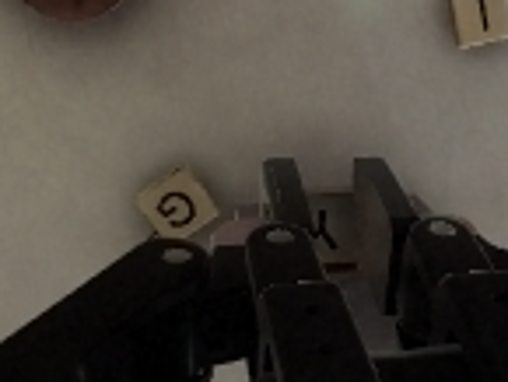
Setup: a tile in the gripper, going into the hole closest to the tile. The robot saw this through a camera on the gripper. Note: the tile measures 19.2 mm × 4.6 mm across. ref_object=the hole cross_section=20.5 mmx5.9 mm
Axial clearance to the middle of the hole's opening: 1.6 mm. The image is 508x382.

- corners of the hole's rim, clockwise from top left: (275, 267), (356, 261), (361, 270), (278, 276)
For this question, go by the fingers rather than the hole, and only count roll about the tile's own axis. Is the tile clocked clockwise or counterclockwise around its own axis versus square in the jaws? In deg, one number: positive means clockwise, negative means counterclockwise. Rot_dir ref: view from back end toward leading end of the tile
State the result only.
-5.6
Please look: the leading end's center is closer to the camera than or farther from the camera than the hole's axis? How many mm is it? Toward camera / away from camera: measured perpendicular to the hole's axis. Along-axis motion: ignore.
Hard to tell from this view: somewhere between 2.0 mm closer and 8.0 mm farther. I'd look again from closer, or from another side.
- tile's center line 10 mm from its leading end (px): (318, 224)
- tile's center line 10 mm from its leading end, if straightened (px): (315, 222)
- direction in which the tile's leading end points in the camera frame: [0.00, 0.95, 0.30]
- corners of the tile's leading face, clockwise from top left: (275, 259), (350, 253), (355, 262), (279, 268)
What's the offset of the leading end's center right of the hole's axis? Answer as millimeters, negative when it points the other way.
-0.6
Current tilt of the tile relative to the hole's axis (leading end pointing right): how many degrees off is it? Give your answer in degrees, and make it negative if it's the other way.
-3.3
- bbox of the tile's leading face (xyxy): [275, 253, 355, 268]
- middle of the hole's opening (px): (318, 268)
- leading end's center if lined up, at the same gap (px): (318, 263)
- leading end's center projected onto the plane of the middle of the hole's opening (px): (315, 267)
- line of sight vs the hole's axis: 67.3°
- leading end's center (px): (315, 261)
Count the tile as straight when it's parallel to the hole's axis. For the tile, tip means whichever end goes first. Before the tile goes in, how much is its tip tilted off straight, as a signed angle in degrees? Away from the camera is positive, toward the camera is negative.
+6.8°
